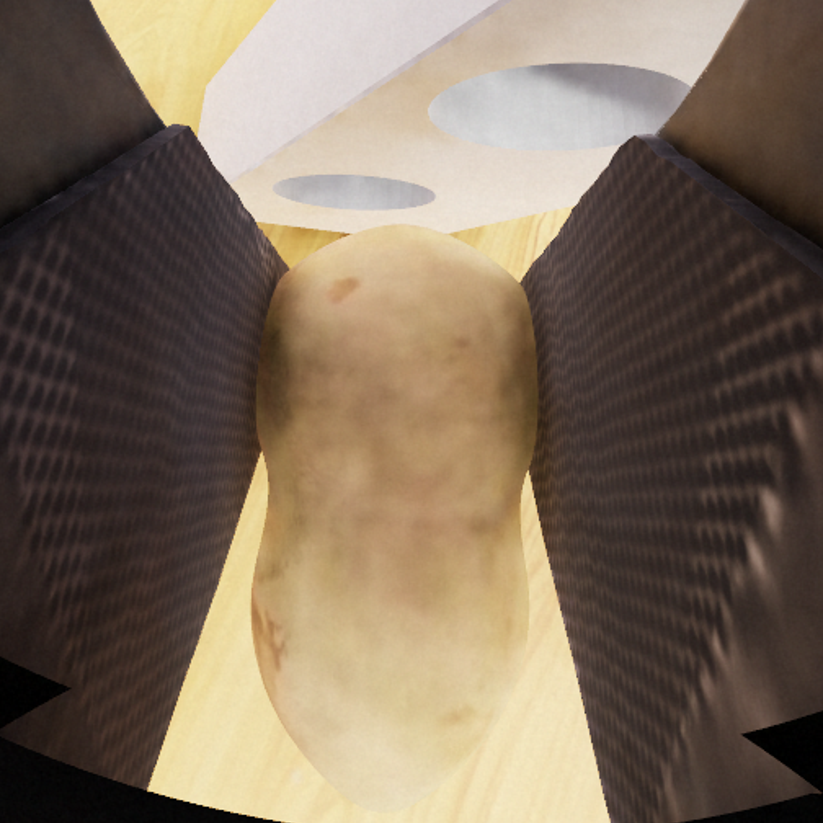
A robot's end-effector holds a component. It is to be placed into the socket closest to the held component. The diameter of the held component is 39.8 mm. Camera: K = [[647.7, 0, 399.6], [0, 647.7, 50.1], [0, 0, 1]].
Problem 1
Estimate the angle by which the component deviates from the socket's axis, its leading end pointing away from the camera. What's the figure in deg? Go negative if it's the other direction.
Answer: 0.5
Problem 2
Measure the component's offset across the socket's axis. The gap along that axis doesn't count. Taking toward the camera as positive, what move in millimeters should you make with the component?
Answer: -5.0 mm
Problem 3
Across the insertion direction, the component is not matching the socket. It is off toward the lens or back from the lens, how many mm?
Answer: Toward the lens, 5.0 mm.
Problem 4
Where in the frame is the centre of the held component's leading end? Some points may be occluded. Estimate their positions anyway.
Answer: x=404, y=225
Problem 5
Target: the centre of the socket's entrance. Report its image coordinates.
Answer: x=558, y=114
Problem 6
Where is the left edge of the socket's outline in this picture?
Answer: x=428, y=115
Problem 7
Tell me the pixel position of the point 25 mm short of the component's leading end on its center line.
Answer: x=396, y=426
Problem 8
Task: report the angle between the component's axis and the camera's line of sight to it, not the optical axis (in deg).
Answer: 80.1
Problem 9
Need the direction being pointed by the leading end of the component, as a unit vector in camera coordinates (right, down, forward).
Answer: [0.04, -0.91, 0.42]
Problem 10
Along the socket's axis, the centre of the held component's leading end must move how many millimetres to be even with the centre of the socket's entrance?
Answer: 18.4 mm
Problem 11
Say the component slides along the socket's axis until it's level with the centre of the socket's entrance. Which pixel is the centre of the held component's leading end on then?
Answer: x=409, y=104
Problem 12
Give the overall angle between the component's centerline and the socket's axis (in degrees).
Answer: 0.5
